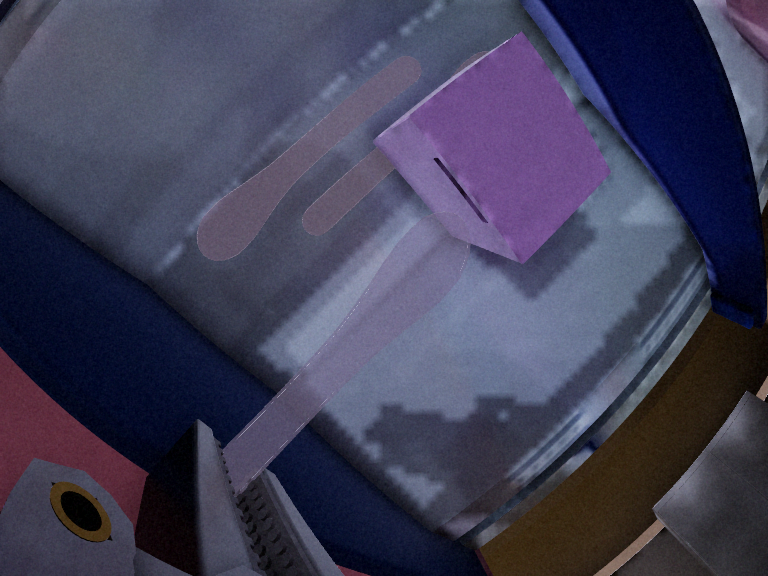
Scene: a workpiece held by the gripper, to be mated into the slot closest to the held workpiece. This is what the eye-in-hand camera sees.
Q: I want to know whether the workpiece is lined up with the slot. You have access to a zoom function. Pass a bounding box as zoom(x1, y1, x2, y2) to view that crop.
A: zoom(220, 40, 660, 480)
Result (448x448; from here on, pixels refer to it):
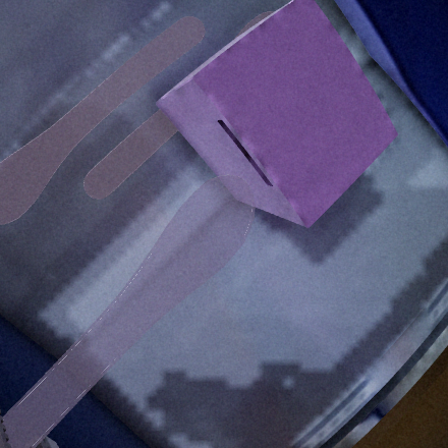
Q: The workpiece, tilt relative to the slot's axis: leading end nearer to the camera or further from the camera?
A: further
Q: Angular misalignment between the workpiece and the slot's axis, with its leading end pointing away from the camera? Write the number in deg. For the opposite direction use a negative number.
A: 18.2
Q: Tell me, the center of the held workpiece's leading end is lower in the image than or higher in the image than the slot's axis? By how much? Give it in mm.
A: lower, 7.8 mm
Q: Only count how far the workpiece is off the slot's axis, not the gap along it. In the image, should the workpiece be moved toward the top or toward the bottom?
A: Top
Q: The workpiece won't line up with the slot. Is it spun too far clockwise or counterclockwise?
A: It's spun 11.8° too far clockwise.
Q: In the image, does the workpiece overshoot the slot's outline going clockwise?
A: Yes.
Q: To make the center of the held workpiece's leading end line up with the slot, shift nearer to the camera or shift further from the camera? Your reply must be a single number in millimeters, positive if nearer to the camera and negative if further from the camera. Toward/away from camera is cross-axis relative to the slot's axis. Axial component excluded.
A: -1.5
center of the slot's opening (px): [245, 153]
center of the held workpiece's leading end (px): [249, 187]
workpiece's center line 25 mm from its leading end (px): [192, 249]
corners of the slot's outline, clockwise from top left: [216, 120], [221, 119], [273, 186], [267, 185]
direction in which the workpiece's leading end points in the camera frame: [0.66, -0.70, 0.27]
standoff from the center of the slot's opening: 6.4 mm
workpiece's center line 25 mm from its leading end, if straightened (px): [184, 248]
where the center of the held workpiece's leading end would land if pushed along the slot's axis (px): [265, 172]
